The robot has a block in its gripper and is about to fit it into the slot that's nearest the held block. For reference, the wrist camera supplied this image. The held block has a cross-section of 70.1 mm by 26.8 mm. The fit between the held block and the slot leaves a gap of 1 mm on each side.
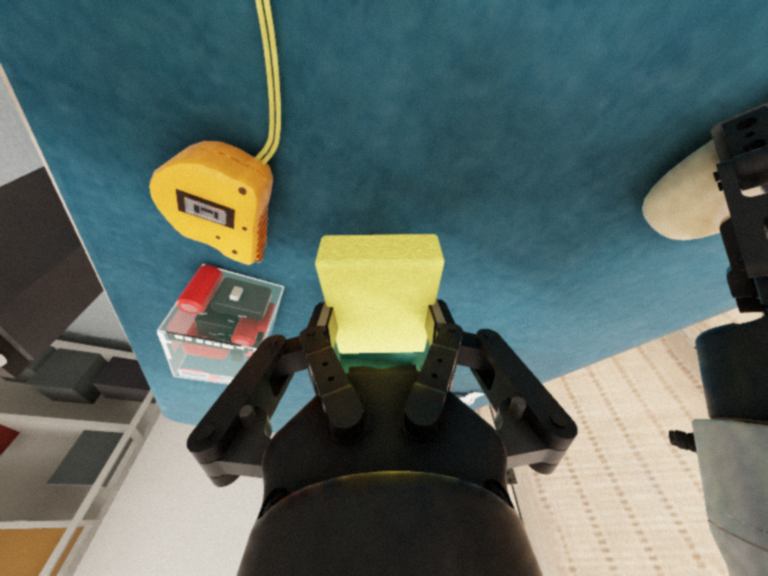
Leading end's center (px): [381, 339]
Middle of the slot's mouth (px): [379, 365]
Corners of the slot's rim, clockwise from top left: [340, 348], [417, 353], [420, 384], [337, 379]
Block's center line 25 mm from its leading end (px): [381, 322]
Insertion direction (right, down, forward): [-0.16, 0.66, 0.74]
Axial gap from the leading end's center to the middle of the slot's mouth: 25.0 mm
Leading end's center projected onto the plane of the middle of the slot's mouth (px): [377, 353]
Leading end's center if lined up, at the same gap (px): [384, 352]
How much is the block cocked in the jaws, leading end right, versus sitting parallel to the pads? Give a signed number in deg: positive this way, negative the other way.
0
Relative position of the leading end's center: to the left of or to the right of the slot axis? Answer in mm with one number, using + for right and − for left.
-5.4
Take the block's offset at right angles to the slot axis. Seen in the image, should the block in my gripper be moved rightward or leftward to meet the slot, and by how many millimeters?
Rightward, 5.4 mm
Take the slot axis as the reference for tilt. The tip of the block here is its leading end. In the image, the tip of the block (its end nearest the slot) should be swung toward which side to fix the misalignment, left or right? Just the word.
left
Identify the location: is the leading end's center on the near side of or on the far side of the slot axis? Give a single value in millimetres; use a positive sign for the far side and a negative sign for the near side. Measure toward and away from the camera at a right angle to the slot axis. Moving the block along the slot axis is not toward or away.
10.8
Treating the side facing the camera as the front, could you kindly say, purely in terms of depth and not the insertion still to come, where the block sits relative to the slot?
Behind it
